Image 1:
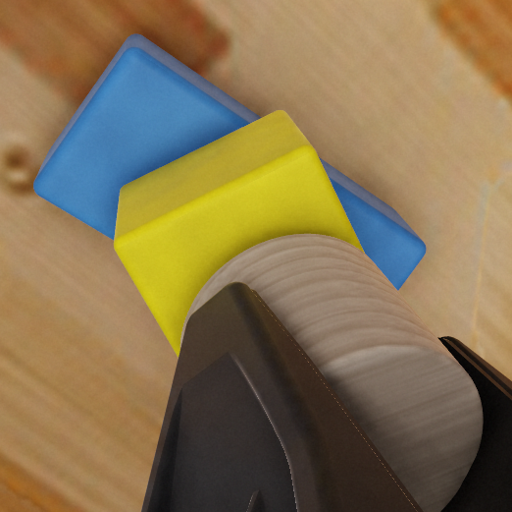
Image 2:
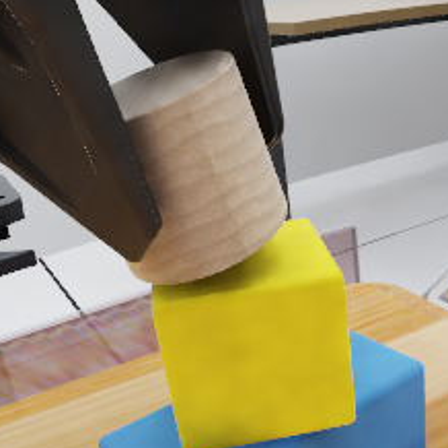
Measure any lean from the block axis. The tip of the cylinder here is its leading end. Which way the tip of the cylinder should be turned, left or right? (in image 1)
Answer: It should be turned to the right.
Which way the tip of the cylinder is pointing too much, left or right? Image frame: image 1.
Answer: It points too much to the left.
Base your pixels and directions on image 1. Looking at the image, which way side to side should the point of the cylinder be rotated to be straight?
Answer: Right
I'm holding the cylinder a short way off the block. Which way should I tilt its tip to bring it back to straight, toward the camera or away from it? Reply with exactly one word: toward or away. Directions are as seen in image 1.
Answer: away
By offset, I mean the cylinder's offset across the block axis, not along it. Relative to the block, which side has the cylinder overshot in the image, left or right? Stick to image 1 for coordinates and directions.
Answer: Right
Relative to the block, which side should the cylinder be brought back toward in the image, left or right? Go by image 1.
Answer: Left
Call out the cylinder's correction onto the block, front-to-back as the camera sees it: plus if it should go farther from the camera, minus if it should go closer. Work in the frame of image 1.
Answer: -4.8 mm
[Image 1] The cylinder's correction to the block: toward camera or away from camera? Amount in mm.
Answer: Toward camera, 4.8 mm.
